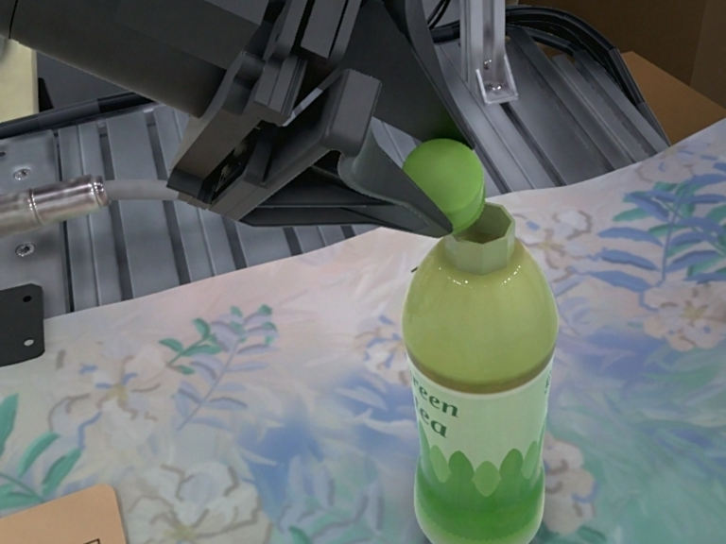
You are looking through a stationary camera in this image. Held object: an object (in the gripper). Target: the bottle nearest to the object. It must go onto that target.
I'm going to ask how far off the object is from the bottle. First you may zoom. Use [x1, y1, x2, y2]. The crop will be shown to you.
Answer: [310, 100, 560, 350]
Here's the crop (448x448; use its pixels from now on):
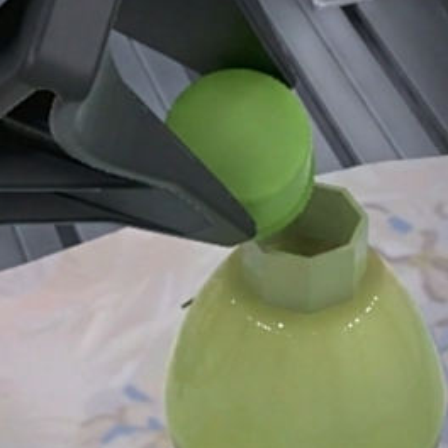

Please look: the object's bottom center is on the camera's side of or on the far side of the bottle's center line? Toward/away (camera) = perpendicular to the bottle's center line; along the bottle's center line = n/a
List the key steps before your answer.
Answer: Bottom at (236, 169), bottle at (304, 219)
Gap along the axis ≈ 10.5 mm
Pushed straight on, it lands at (237, 206)
Its miss has a component of 14.1 px away from the camera
Scale that way ≈ 3.12 px/mm
Offset = 14.1 / 3.12 = 4.5 mm
Answer: Far side

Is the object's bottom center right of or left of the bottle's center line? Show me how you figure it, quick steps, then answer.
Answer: Bottom at (236, 169), bottle at (304, 219)
Gap along the axis ≈ 10.5 mm
Pushed straight on, it lands at (237, 206)
Its miss has a component of 67.6 px left
Scale that way ≈ 4.71 px/mm
Offset = 67.6 / 4.71 = 14.4 mm
Answer: Left

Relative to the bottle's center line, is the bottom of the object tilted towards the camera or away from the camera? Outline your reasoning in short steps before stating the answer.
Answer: If it were straight, the object would be seen about 50° from end-on
It's seen about 21° from end-on
Its rear end leans 50 - 21 = 29° towards the camera, so its bottom points away from the camera
Answer: Away

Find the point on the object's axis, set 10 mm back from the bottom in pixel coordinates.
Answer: (235, 151)

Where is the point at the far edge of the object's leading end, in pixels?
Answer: (236, 96)

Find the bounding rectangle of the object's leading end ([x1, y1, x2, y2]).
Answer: [157, 97, 315, 243]

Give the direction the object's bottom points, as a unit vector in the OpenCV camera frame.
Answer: [0.08, 0.29, 0.95]

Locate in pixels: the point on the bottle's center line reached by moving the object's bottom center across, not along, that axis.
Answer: (305, 182)

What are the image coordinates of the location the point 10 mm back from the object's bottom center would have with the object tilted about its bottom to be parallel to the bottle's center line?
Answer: (235, 132)
